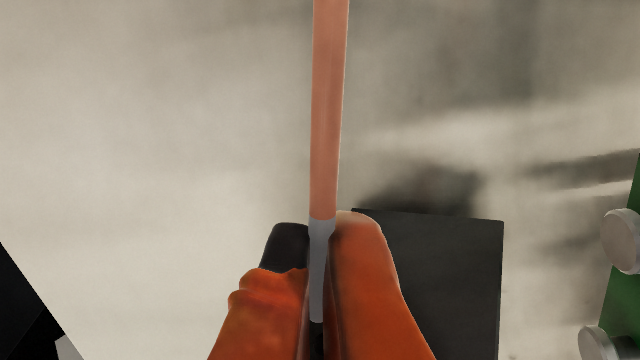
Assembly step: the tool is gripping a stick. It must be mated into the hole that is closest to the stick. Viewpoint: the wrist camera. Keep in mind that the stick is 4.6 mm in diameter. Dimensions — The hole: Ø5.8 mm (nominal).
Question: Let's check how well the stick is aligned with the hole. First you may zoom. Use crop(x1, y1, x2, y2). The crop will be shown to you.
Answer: crop(230, 190, 400, 360)
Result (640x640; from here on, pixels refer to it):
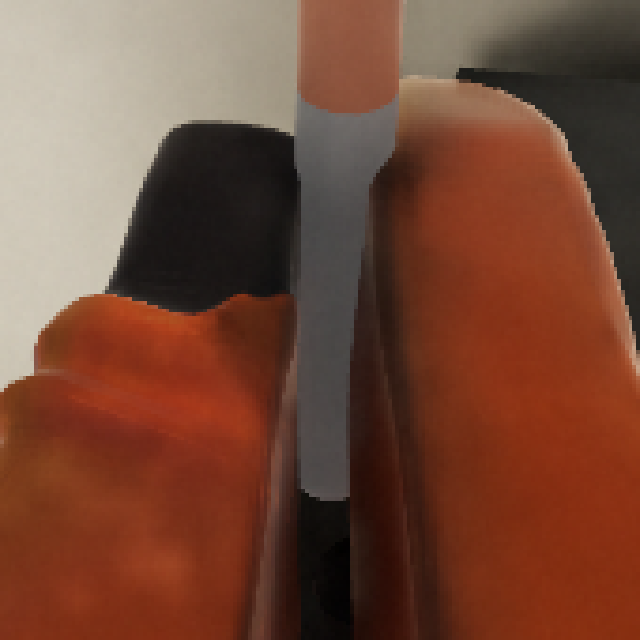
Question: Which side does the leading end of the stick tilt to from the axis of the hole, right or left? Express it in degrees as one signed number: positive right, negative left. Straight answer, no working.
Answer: -12
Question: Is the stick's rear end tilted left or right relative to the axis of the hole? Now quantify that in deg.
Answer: Right, 12 degrees
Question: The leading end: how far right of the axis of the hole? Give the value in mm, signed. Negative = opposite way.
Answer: -0.5
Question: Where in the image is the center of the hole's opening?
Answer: (364, 577)
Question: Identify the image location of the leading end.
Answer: (330, 480)
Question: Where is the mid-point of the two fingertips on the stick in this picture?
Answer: (333, 256)
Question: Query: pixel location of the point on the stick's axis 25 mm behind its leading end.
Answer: (347, 89)
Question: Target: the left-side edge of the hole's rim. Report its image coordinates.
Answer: (312, 592)
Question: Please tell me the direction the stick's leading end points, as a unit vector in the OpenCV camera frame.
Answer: [-0.03, 0.86, 0.51]
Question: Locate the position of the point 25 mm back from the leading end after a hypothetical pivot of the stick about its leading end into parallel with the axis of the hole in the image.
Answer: (232, 96)
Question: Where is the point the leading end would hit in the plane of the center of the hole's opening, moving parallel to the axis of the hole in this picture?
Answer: (356, 579)
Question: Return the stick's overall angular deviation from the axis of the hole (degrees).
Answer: 12 degrees
